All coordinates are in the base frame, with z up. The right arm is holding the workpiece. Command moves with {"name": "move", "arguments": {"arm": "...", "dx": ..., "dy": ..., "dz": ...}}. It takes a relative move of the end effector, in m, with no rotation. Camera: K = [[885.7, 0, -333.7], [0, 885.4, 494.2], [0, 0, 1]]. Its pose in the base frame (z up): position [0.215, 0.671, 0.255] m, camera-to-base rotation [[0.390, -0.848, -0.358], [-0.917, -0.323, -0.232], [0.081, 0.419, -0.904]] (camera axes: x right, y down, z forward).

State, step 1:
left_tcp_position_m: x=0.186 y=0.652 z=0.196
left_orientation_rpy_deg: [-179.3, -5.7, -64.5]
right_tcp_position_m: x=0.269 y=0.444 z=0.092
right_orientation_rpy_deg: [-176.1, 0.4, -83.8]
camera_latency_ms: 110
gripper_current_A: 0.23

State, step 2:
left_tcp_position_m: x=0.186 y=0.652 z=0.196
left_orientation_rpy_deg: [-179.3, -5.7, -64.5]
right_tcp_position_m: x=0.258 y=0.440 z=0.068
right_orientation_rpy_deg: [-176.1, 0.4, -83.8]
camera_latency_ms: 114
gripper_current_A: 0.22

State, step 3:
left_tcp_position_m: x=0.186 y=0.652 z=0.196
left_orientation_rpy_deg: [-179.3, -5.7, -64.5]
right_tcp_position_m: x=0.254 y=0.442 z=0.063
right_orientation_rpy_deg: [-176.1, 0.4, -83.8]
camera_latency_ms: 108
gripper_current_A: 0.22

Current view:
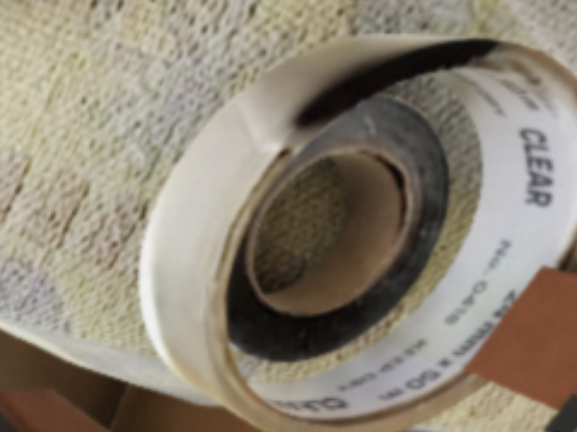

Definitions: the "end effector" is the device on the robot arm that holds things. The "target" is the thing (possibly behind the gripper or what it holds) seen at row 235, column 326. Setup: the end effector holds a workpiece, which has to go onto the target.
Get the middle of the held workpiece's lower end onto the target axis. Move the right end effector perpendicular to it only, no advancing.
{"name": "move", "arguments": {"arm": "right", "dx": 0.003, "dy": -0.013, "dz": 0.000}}

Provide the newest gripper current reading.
0.22 A

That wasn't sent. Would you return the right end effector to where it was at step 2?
{"name": "move", "arguments": {"arm": "right", "dx": 0.004, "dy": -0.002, "dz": 0.005}}
